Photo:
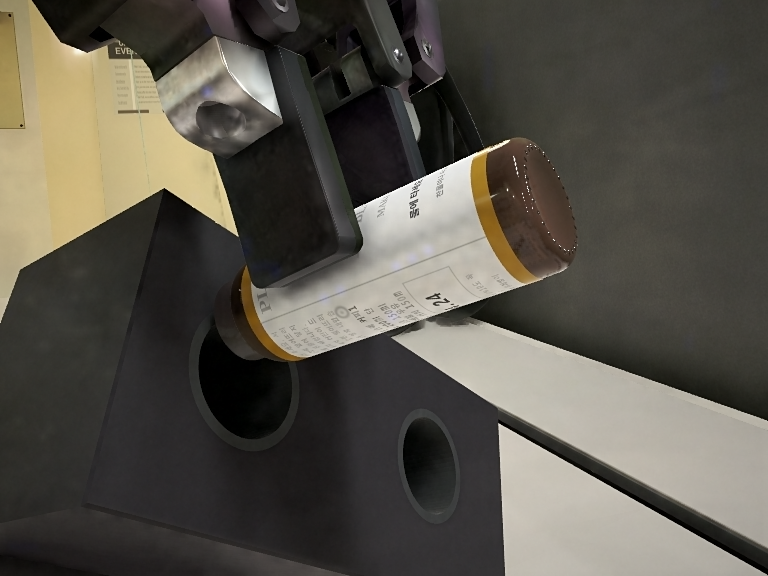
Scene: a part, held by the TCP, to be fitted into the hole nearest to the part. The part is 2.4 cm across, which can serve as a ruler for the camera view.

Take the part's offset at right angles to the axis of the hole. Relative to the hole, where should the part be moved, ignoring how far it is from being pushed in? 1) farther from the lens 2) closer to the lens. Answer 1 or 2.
2

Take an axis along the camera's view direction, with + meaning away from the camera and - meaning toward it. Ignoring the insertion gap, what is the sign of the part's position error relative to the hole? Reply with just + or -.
+

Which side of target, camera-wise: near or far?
Far.

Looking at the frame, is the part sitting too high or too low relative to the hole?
Too high
